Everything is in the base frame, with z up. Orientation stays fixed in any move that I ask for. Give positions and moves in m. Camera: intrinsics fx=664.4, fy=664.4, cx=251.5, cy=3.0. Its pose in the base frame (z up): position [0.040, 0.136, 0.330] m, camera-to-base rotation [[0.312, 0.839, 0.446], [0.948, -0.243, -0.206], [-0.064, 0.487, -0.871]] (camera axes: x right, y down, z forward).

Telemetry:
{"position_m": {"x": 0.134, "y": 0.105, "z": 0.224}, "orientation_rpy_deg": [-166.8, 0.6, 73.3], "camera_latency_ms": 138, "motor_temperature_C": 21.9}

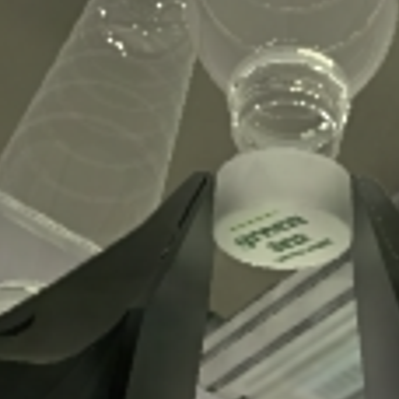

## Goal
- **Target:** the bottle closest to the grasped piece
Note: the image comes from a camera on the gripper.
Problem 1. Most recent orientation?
[-166.8, 0.6, 73.3]

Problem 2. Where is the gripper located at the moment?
{"x": 0.134, "y": 0.105, "z": 0.224}

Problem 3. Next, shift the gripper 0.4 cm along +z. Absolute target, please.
{"x": 0.134, "y": 0.105, "z": 0.228}

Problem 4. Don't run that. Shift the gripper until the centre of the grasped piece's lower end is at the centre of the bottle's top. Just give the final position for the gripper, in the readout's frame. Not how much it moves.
{"x": 0.132, "y": 0.106, "z": 0.212}
